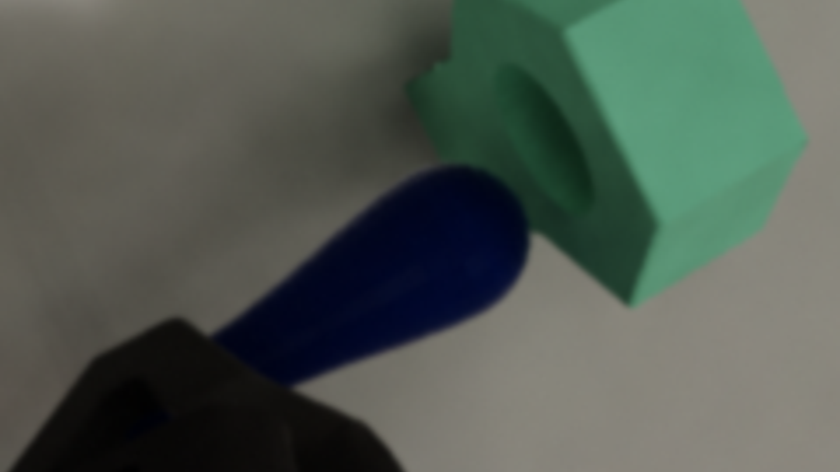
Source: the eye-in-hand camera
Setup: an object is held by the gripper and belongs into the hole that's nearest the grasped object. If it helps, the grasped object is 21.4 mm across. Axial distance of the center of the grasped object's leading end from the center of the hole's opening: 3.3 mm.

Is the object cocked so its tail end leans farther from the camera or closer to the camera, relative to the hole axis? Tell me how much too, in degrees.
farther, 13 deg

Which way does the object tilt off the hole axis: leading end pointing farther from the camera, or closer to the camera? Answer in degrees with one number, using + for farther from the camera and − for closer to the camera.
-13
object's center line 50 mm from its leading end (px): (203, 388)
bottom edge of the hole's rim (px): (586, 215)

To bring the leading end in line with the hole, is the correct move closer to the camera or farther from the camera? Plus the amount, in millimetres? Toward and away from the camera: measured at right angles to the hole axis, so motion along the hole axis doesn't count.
closer, 10.8 mm

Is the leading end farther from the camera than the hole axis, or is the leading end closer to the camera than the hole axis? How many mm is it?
farther, 10.8 mm
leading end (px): (519, 199)
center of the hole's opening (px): (542, 140)

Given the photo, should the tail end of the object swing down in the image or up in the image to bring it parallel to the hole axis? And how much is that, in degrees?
up, 1 deg
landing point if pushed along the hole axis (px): (539, 188)
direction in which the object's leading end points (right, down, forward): [0.86, -0.51, 0.03]
